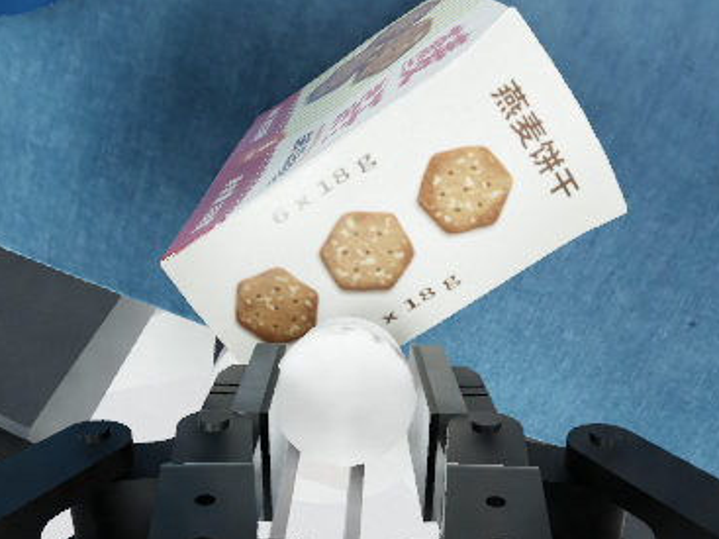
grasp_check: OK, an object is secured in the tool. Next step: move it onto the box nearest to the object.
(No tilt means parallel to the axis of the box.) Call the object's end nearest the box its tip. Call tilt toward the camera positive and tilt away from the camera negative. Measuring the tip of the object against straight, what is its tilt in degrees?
-19°

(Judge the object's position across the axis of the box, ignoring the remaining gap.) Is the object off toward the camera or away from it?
away

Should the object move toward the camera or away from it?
toward

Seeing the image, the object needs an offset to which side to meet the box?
The left

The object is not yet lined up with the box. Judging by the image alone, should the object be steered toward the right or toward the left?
Toward the left

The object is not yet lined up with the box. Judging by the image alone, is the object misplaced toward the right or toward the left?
Toward the right
